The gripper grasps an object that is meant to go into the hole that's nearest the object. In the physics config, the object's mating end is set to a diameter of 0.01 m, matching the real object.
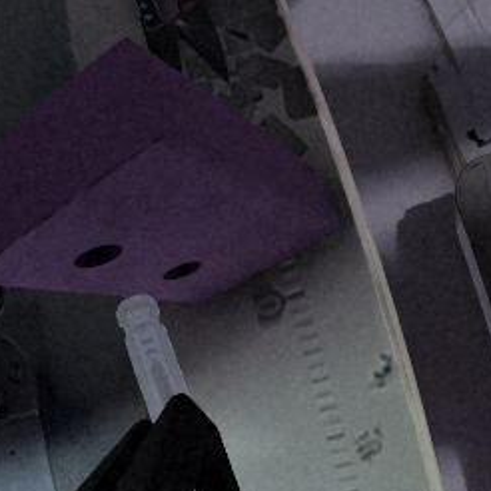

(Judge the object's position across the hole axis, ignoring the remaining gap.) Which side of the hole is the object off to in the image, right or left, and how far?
Right, 5 mm
